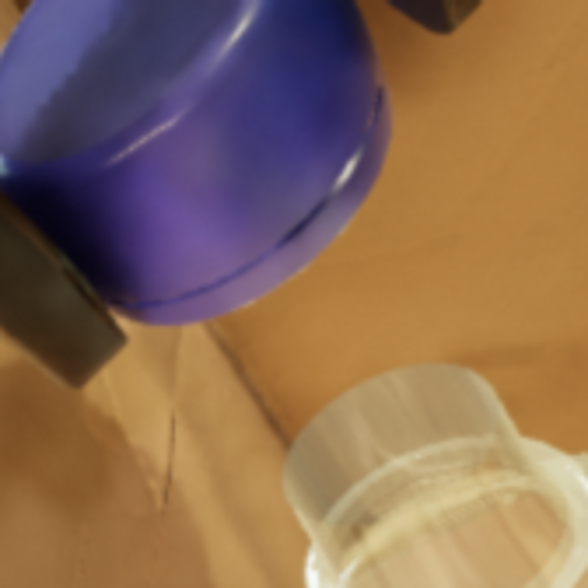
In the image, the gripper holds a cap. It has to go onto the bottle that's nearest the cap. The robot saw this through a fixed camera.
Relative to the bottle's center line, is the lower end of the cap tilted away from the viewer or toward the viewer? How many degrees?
11 degrees away
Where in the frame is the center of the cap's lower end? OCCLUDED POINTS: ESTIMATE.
[229, 192]
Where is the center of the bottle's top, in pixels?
[383, 442]
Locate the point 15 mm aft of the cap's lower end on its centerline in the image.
[150, 83]
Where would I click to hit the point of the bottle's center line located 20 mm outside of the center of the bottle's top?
[310, 317]
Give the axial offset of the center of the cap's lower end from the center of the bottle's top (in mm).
36.9
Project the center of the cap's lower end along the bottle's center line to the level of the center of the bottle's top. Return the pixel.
[377, 442]
